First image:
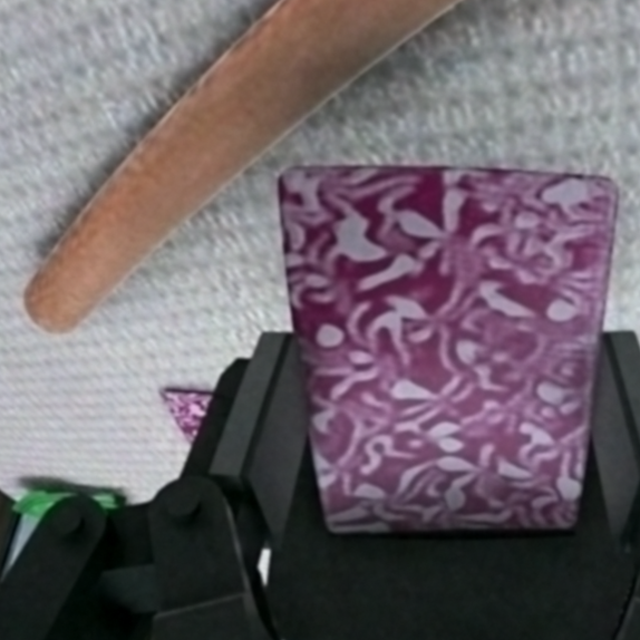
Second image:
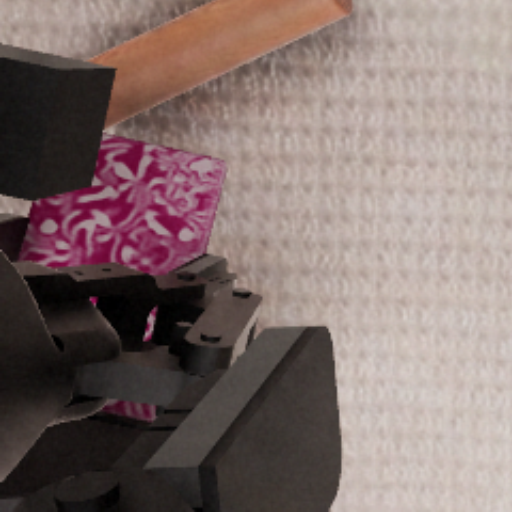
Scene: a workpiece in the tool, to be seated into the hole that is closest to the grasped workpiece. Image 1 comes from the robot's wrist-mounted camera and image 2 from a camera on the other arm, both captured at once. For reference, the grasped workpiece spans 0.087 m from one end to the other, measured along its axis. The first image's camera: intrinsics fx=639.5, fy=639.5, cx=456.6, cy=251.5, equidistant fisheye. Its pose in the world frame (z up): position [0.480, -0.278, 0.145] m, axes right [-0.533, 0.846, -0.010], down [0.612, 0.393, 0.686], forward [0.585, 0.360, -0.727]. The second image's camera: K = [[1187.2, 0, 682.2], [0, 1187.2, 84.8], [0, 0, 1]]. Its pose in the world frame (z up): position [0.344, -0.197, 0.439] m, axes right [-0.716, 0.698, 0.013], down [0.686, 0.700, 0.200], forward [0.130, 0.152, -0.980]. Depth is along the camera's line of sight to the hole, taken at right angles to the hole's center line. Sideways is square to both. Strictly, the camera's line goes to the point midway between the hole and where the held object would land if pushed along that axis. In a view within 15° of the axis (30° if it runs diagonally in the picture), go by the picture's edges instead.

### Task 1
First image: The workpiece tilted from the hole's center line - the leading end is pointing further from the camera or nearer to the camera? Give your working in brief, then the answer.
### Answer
Leading end at x=453, y=532
50 mm back along its center line: x=446, y=354
If it were straight, that would be at x=455, y=424
The difference has a component of 79.4 px further from the camera
At about 4.57 px/mm, that's 79.4 / 4.57 = 17.4 mm
Its back end leans asin(17.4 / 50) = 20° that way, so its leading end points nearer to the camera
=> Nearer
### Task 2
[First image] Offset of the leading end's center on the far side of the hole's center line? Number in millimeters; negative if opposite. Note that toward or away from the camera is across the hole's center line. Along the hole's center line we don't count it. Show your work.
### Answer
The first image: leading end at x=453, y=532, hole at x=451, y=533
The second image: leading end at x=72, y=407, hole at x=71, y=412
Let g be the gap along the axis, d the offset away from the first image's camera, and s the offset to the right in the first image
s ≈ 0.4 mm
In the first image it looks 0.2 mm out along the axis: 0.37 g + 0.93 d = 0.2
In the second image it looks 1.4 mm out along the axis: 0.87 g + 0.46 d - 0.19 s = 1.4
Solving: g = 2.0 mm, d = -0.6 mm
=> -0.6
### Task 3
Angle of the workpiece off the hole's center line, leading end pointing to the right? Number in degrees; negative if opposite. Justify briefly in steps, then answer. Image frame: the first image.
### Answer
Leading end at x=453, y=532
50 mm back along its center line: x=446, y=354
If it were straight, that would be at x=455, y=424
The difference has a component of 9.8 px to the left
At about 5.59 px/mm, that's 9.8 / 5.59 = 1.8 mm
Its back end leans asin(1.8 / 50) = 2° that way, so its leading end points to the right
=> 2
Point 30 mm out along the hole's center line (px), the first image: x=452, y=478
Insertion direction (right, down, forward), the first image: [-0.01, 0.73, 0.69]
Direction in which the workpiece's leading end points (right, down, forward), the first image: [0.02, 0.92, 0.39]
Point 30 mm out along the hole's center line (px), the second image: x=85, y=326
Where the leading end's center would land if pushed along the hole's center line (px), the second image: x=71, y=413
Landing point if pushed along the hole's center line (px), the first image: x=453, y=535
